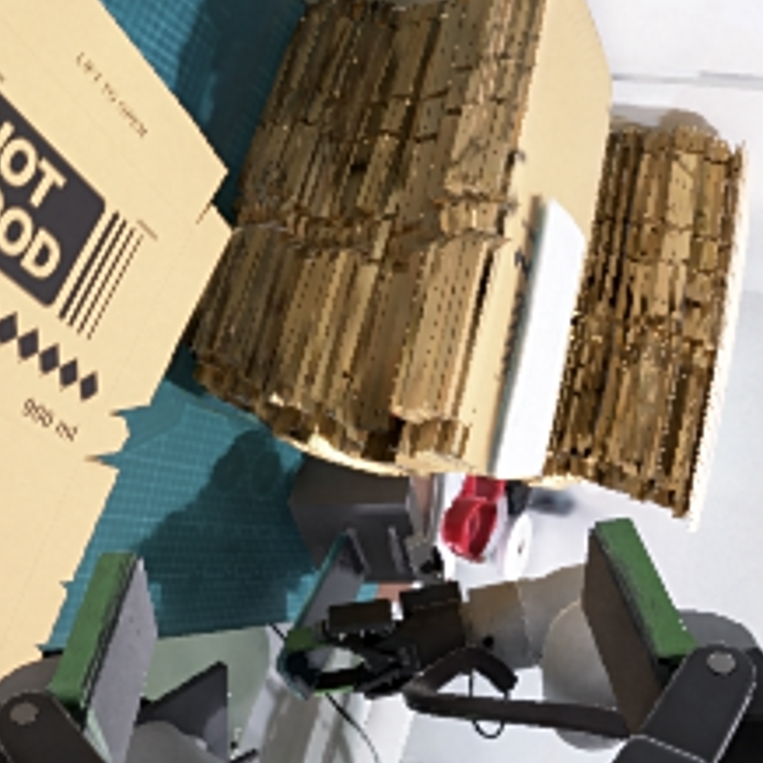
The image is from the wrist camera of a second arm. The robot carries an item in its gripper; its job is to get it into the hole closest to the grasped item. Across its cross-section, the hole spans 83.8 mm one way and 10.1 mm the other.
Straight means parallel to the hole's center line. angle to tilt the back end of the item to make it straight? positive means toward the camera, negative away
+5°
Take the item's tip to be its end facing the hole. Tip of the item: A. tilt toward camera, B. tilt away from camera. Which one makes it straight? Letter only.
B
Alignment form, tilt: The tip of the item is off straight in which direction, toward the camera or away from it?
The tip is off straight by 5° toward the camera.
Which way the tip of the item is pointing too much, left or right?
It points too much to the right.
